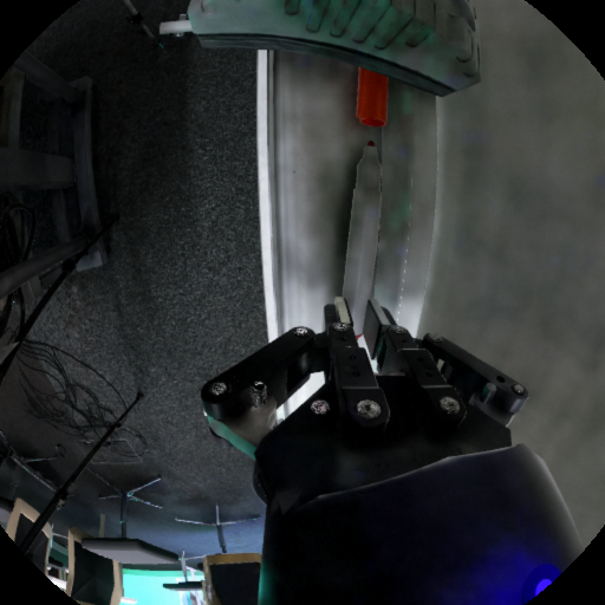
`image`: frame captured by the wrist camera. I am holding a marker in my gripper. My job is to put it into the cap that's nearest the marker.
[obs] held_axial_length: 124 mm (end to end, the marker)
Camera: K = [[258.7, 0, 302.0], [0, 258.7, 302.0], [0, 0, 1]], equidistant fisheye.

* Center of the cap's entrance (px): (373, 122)
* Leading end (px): (371, 140)
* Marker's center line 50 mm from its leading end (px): (364, 224)
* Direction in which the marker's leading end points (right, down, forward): [0.06, -0.93, -0.37]
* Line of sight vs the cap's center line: 71 deg
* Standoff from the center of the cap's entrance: 13 mm
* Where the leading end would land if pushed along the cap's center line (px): (372, 121)

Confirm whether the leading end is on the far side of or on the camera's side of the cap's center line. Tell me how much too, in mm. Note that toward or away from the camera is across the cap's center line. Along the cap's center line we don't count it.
Unclear from this view: somewhere between 8 mm to the camera's side and 2 mm to the far side. I'd look again from closer, or from another side.

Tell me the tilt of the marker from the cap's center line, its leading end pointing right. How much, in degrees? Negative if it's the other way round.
-1

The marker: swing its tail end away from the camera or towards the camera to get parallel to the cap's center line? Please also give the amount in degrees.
0 deg
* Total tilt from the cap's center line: 1 deg
